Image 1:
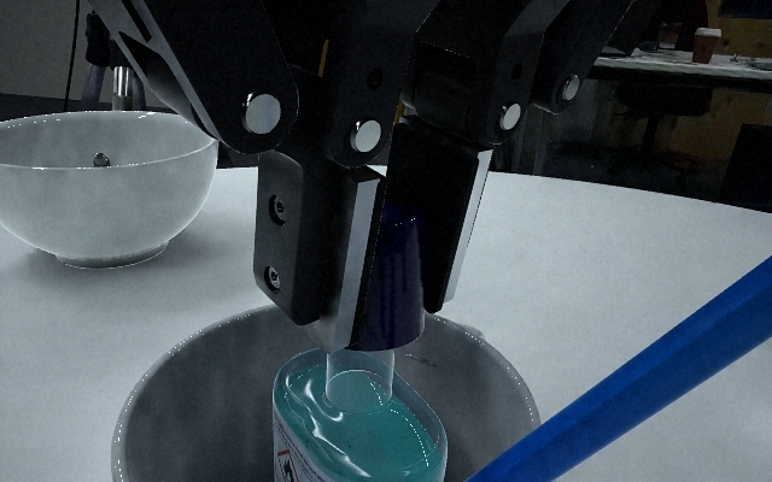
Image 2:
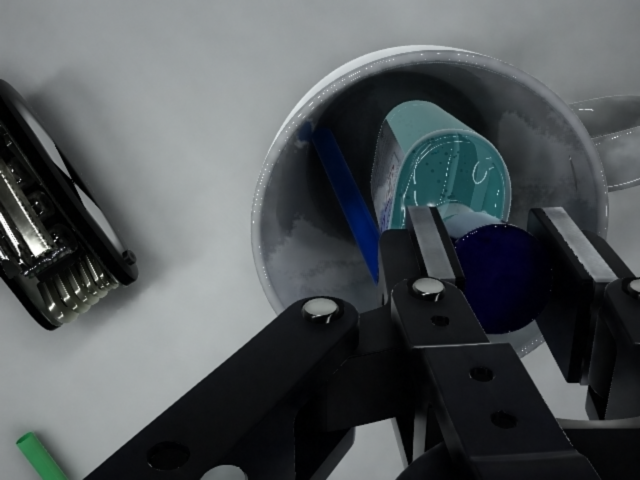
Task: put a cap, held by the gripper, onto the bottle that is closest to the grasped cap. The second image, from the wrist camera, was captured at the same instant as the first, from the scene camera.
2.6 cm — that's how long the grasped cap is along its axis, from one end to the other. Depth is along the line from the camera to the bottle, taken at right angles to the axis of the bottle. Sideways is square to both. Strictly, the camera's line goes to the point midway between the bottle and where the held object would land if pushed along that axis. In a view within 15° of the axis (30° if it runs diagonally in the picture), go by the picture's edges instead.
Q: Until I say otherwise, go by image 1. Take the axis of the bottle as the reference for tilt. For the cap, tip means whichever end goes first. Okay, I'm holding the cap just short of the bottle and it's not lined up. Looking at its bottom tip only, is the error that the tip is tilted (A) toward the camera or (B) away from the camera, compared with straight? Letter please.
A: A
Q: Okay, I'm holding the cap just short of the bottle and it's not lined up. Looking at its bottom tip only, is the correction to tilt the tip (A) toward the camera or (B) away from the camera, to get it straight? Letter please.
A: B
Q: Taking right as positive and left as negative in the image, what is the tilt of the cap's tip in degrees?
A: 5°
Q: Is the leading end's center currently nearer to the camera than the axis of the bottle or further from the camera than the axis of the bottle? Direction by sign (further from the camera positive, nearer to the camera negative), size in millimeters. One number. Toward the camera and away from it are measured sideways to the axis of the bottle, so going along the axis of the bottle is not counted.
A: -0.1
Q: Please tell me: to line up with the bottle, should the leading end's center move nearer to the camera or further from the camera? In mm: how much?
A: Further, 0.1 mm
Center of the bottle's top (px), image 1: (360, 390)
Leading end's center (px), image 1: (373, 327)
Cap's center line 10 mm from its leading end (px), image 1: (371, 285)
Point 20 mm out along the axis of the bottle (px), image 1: (364, 316)
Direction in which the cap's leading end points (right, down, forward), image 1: [0.03, 0.96, 0.29]
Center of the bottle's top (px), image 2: (453, 232)
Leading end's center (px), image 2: (471, 258)
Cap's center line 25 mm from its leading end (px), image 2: (496, 279)
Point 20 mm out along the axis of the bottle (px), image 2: (467, 256)
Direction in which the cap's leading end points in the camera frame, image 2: [0.00, -0.14, 0.99]
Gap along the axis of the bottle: 17.1 mm
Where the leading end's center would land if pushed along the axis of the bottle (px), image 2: (458, 237)
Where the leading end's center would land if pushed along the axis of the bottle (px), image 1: (369, 391)
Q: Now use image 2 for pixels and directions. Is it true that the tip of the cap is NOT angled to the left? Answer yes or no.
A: no
